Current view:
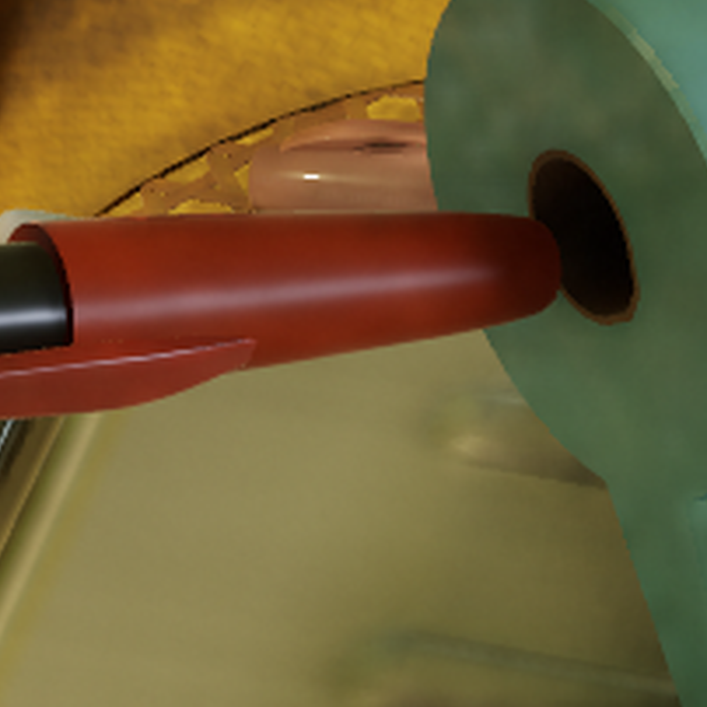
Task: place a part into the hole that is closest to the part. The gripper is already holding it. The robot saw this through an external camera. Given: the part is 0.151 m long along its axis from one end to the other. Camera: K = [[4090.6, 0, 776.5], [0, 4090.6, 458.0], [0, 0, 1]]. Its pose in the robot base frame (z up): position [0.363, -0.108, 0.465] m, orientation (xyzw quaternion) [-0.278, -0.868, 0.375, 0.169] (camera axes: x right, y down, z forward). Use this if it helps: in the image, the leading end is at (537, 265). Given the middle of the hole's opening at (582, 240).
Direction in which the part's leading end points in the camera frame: [0.82, -0.10, 0.57]
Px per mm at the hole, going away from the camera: 7.2
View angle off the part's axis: 58 degrees
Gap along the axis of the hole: 2.3 mm
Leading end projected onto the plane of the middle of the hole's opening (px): (565, 253)
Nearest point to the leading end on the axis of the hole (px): (554, 251)
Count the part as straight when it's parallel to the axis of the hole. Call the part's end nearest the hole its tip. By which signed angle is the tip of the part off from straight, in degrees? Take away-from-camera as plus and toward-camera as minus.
+5°
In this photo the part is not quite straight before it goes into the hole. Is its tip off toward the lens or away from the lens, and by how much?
Away from the lens, 5°
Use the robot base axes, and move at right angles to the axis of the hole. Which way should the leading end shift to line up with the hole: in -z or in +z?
+z
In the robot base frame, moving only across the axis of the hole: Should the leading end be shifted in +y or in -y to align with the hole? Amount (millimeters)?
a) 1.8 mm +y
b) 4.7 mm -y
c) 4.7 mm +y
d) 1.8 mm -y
a
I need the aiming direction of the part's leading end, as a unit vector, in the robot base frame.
[-0.96, 0.12, -0.23]
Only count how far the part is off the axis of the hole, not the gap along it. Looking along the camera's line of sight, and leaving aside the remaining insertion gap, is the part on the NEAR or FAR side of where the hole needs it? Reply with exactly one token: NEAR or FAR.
FAR
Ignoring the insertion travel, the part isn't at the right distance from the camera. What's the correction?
Bring it closer to the camera.
